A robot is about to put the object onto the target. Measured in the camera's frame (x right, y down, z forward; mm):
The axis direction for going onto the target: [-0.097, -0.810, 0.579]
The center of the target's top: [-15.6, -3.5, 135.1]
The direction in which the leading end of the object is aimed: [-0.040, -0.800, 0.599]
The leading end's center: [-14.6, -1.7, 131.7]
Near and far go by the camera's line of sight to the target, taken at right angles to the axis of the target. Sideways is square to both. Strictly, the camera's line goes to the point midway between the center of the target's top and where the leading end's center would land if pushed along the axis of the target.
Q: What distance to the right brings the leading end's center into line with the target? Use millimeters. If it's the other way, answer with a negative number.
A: -0.5
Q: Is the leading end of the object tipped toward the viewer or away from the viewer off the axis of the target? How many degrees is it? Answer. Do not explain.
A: Away, 1°
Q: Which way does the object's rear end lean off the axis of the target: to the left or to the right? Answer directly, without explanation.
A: Left
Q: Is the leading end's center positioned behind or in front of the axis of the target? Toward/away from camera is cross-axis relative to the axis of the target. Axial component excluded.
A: In front
